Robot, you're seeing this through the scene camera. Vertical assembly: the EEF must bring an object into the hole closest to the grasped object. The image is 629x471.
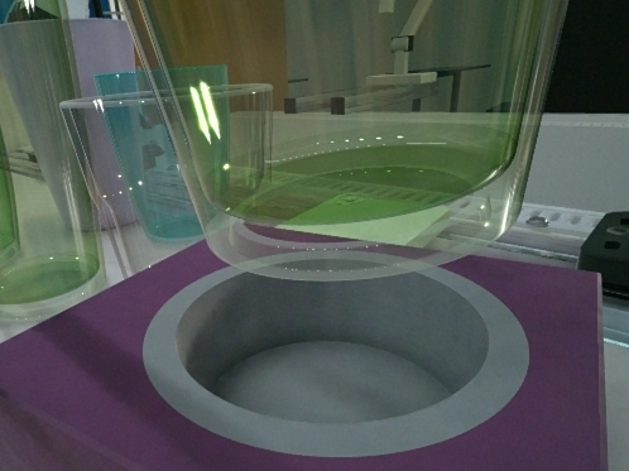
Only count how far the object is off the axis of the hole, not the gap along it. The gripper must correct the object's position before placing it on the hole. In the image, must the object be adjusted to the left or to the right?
To the left
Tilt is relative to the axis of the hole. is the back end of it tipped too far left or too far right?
left
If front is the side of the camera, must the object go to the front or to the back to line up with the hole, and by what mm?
To the front, 2 mm.
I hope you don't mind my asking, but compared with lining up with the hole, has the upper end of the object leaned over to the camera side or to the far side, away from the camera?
Camera side
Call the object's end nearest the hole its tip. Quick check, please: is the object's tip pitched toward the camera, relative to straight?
No
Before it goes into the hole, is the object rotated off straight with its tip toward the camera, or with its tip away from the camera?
It's rotated with its tip away from the camera.
